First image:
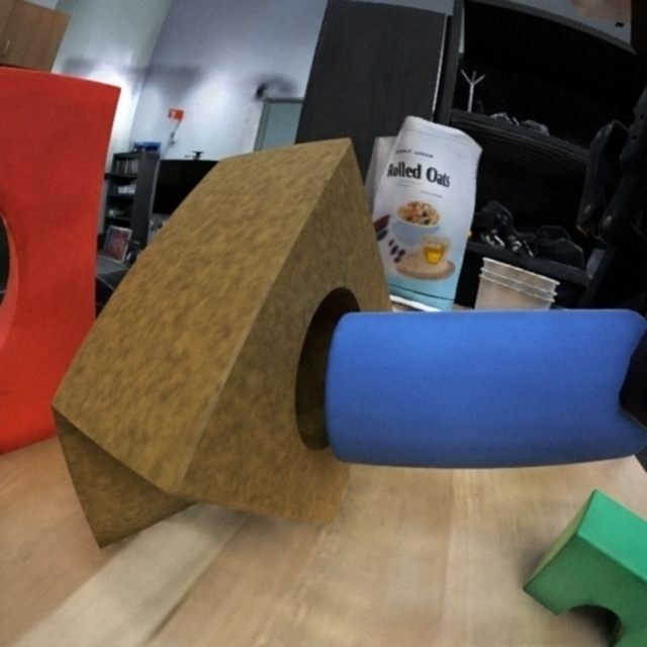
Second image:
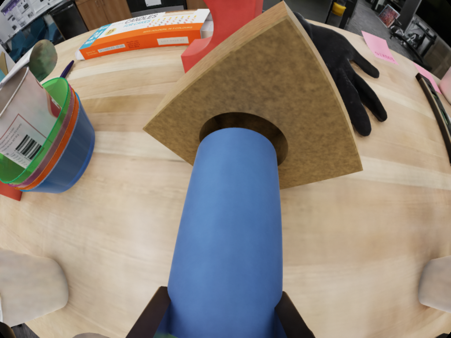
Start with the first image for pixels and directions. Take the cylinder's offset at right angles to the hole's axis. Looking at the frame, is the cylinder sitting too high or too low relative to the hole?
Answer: Too low

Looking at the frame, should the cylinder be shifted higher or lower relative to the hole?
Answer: Higher

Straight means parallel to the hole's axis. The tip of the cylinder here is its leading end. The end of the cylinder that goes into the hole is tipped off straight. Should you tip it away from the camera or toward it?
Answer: away

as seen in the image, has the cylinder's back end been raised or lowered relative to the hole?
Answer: it's been raised.

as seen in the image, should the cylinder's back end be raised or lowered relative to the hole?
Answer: it should be lowered.
